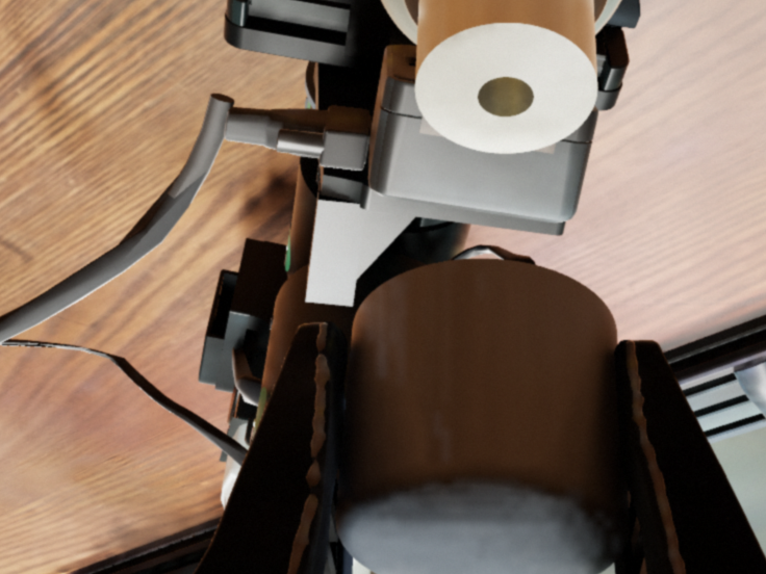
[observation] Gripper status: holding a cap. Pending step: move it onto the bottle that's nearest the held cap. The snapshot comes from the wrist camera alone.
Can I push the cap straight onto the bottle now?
No. Move the cap 2.6 mm right and 2.6 mm toward the camera. Then slide it straight on.
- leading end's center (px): [483, 339]
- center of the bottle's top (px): [505, 97]
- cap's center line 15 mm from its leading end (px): [482, 450]
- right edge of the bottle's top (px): [598, 97]
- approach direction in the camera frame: [0.05, -0.77, 0.64]
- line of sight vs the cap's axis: 56°
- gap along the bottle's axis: 39.2 mm
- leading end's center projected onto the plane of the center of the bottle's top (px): [487, 109]
